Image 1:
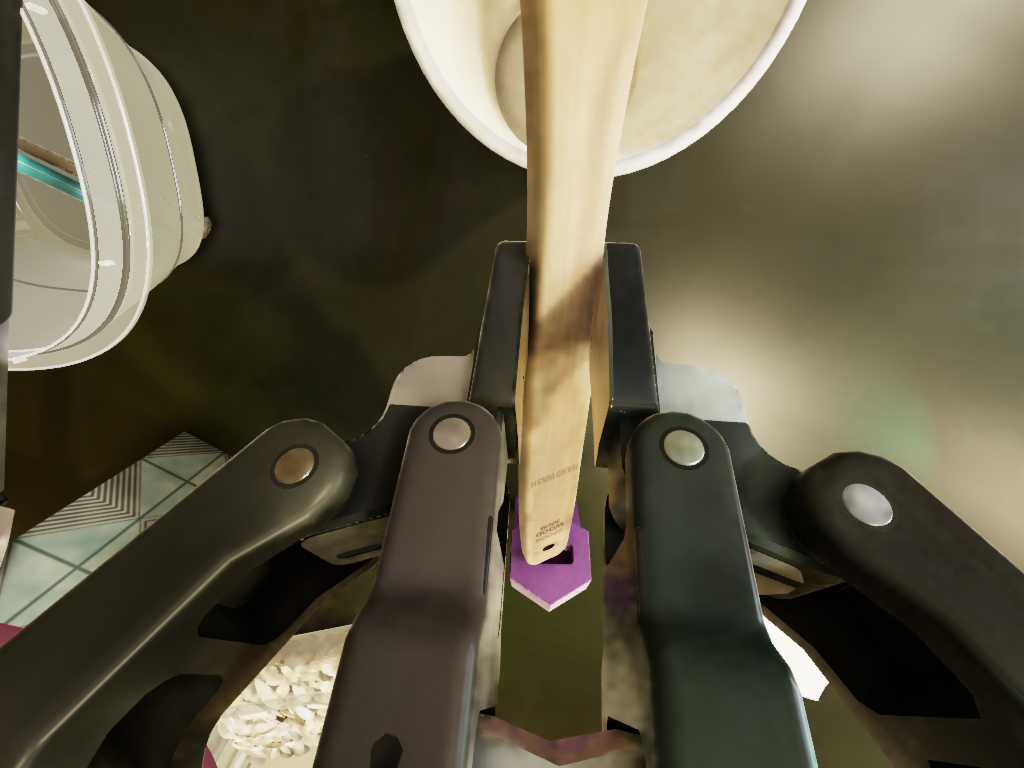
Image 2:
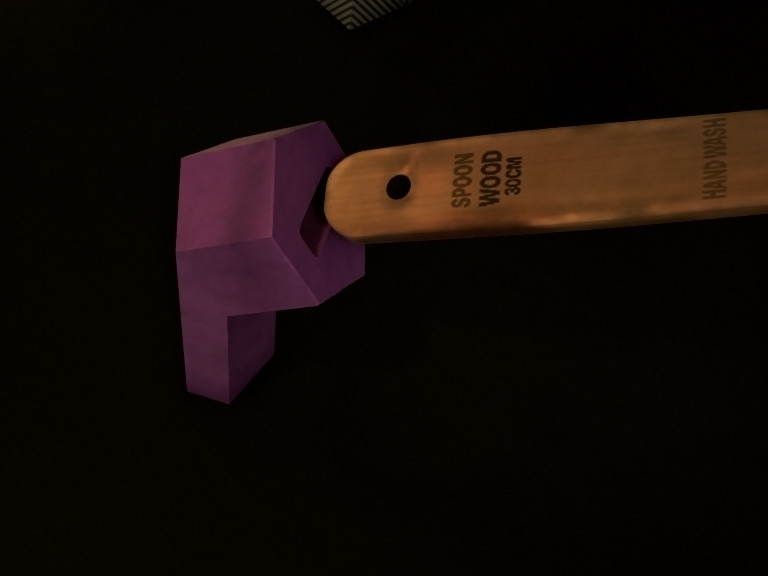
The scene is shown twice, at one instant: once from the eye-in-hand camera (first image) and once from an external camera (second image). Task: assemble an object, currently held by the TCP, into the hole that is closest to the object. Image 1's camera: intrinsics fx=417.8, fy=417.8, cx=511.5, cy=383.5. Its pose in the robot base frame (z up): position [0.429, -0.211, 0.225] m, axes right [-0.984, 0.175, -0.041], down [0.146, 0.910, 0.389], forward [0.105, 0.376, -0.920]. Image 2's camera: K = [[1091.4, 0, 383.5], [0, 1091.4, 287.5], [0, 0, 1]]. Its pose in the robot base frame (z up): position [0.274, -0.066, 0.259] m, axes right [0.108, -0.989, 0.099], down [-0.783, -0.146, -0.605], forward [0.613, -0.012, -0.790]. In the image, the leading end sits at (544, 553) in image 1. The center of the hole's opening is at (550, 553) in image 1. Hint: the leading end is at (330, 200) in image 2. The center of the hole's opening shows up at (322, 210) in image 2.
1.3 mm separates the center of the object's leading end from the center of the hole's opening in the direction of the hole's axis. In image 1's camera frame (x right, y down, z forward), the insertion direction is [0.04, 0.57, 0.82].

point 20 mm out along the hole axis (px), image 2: (396, 198)

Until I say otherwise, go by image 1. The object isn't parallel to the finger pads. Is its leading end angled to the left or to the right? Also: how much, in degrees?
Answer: 0.0 degrees

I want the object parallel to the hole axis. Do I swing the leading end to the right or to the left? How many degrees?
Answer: right, 0.6 degrees

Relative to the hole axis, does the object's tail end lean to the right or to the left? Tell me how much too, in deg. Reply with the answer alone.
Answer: right, 0.6 degrees
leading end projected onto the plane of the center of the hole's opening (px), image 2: (325, 201)

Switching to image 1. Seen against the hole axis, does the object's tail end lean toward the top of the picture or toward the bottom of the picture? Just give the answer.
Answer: up
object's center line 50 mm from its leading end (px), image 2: (531, 180)
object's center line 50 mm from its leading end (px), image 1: (547, 515)
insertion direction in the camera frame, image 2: [-0.86, 0.10, 0.49]

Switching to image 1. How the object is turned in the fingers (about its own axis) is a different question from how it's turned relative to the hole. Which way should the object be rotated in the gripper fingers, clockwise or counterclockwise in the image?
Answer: Clockwise

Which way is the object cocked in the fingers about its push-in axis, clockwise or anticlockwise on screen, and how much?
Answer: anticlockwise, 28.5°

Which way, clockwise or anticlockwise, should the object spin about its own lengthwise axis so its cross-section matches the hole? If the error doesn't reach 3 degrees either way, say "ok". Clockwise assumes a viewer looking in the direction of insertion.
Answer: clockwise

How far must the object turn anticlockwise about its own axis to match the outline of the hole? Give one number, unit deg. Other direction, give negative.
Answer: -25.3
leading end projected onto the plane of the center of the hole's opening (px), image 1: (544, 553)
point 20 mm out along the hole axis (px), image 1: (551, 543)

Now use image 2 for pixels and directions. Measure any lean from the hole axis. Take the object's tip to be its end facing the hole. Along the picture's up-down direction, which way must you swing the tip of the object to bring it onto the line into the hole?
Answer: Downward

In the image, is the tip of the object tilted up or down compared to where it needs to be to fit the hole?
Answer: up
